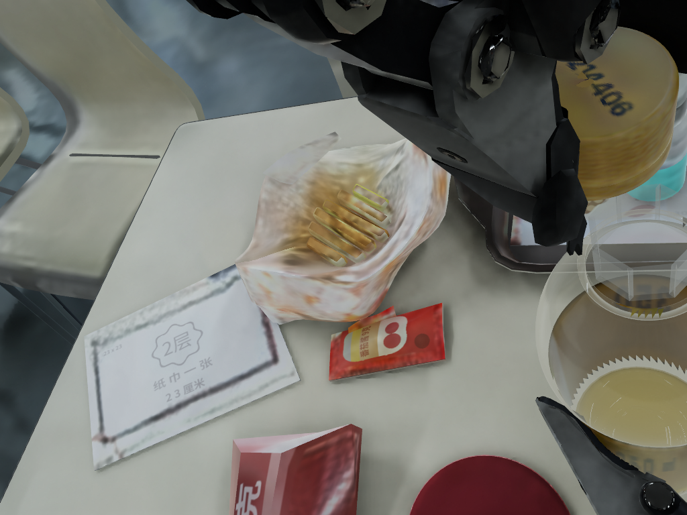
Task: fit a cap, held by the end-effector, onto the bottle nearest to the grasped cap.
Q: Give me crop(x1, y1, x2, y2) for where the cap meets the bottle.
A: crop(387, 60, 687, 360)
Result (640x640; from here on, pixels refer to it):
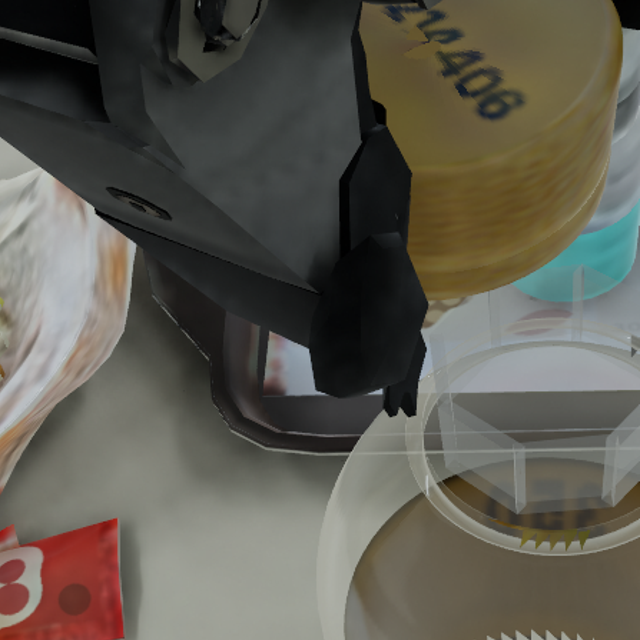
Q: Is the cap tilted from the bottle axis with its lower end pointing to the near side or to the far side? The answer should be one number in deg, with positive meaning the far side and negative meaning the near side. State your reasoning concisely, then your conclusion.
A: If it were straight, the cap would be seen about 41° from end-on
It's seen about 39° from end-on
Its rear end leans 41 - 39 = 2° to the near side, so its lower end points to the far side
Answer: 2
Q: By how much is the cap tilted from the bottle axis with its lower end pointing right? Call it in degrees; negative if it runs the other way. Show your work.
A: Lower end at x=429, y=174
10 mm back along its center line: x=429, y=101
If it were straight, that would be at x=422, y=99
The difference has a component of 6.5 px right
At about 12.48 px/mm, that's 6.5 / 12.48 = 0.5 mm
Its rear end leans asin(0.5 / 10) = 3° that way, so its lower end points left
Answer: -3
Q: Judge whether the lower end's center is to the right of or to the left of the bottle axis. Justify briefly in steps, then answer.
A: Lower end at x=429, y=174, bottle at x=550, y=356
Gap along the axis ≈ 23.7 mm
Pushed straight on, it lands at x=442, y=317
Its miss has a component of 106.9 px left
Scale that way ≈ 10.48 px/mm
Offset = 106.9 / 10.48 = 10.2 mm
Answer: Left
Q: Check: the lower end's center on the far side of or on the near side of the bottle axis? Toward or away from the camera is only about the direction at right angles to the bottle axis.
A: Far side
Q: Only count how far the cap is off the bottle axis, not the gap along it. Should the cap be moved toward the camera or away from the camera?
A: toward the camera
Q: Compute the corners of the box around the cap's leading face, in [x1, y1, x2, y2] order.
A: [269, 56, 606, 304]
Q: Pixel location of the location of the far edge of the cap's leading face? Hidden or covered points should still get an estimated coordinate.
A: x=429, y=57
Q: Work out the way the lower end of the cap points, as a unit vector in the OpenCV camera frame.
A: [0.34, 0.48, 0.81]
